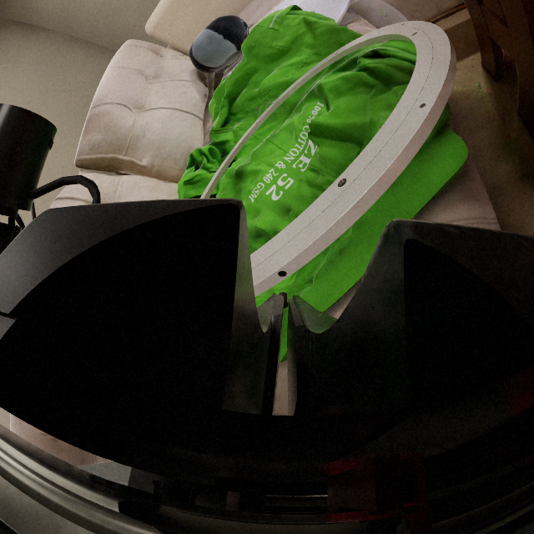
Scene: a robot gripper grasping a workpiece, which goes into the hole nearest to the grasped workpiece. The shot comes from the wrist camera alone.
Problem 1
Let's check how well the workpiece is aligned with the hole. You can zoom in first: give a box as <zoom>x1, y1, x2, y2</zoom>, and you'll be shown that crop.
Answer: <zoom>230, 230, 330, 330</zoom>
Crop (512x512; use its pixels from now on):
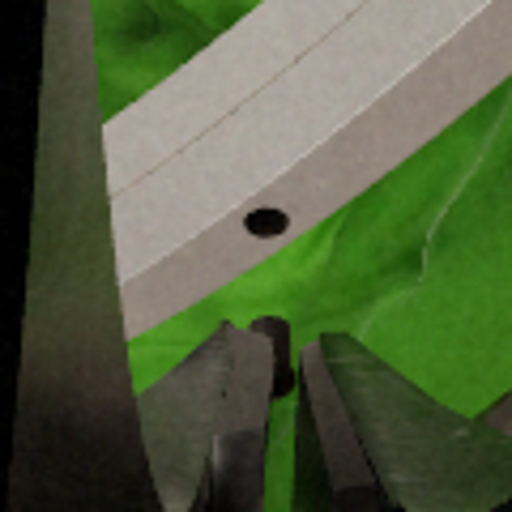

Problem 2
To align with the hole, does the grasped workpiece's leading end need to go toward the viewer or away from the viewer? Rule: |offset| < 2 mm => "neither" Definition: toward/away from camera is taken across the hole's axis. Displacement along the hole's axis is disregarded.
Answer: Toward

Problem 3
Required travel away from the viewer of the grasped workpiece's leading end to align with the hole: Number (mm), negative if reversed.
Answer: -6

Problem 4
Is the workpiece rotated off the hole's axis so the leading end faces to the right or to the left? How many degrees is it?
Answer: Unclear from this view: somewhere between 12° left and 21° right. A closer look or another angle would help.

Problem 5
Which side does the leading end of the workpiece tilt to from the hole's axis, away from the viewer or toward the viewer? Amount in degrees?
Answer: Unclear from this view: probably between 11° toward and 21° away. I'd look again from closer, or from another side.

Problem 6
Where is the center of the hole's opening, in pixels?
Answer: x=267, y=222

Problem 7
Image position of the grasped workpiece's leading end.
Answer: x=268, y=328

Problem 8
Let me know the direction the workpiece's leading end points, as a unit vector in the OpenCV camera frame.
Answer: [0.02, -0.75, 0.66]

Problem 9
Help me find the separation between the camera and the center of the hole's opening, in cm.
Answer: 13.8 cm

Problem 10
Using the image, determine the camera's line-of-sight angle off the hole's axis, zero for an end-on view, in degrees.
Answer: 48

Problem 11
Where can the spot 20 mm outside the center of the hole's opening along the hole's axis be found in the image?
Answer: x=270, y=388

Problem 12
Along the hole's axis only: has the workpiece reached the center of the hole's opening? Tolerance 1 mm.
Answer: No

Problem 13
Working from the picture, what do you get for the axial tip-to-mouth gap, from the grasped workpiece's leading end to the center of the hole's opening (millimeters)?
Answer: 8

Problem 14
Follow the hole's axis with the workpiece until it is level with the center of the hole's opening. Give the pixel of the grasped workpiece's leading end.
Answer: x=267, y=263

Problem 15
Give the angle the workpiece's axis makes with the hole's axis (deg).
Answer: 2
